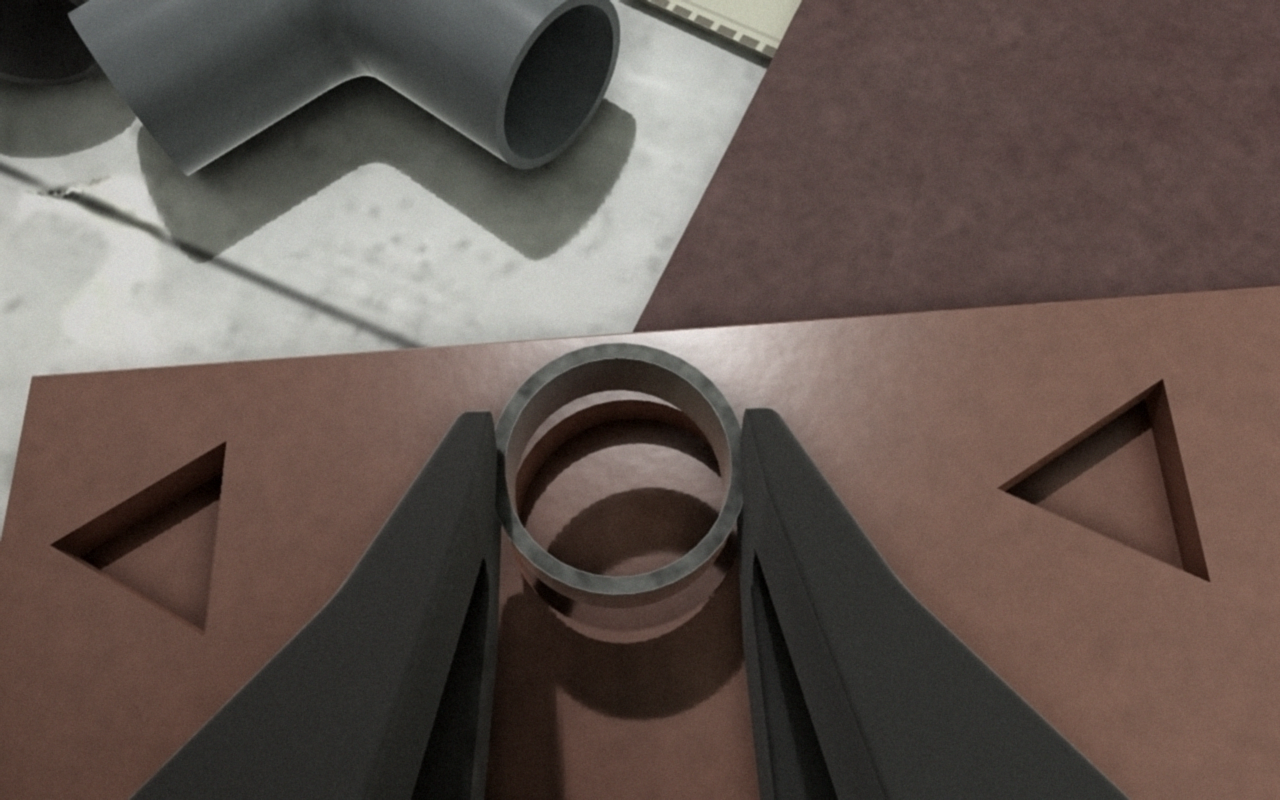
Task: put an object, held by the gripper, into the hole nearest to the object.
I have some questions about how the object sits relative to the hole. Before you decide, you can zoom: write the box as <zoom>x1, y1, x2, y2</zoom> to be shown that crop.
<zoom>510, 330, 910, 730</zoom>
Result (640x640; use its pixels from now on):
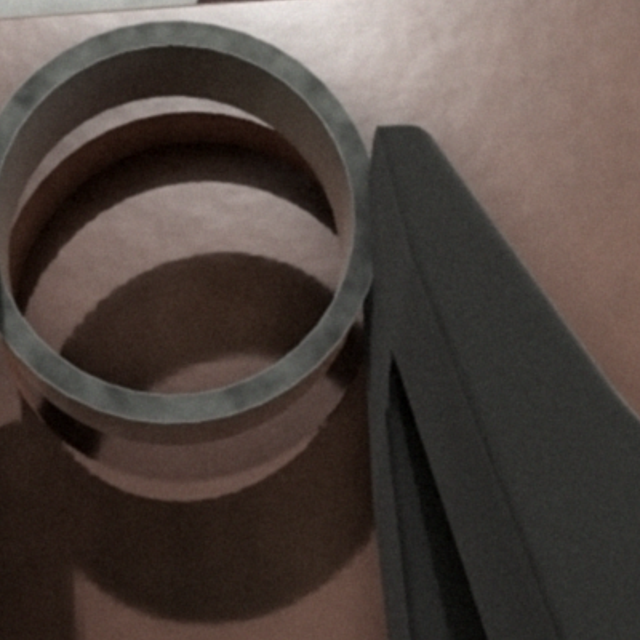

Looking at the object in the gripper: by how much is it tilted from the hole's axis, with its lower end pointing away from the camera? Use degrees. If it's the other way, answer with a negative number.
+5.7

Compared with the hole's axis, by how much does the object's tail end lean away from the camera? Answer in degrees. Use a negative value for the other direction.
-5.7

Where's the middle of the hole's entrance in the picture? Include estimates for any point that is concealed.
(185, 288)

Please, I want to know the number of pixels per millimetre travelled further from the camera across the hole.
12.6

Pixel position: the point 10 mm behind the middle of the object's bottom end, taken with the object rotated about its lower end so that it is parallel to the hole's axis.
(157, 208)

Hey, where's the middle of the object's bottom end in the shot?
(174, 253)

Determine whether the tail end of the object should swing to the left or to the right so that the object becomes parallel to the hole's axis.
Left

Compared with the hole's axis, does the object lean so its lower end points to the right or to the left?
Left

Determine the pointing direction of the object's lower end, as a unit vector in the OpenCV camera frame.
[-0.01, 0.31, 0.95]

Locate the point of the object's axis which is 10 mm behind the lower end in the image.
(173, 217)

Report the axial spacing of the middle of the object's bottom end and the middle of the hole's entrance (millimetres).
8.5 mm

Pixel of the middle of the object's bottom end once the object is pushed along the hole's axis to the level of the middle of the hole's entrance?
(186, 286)
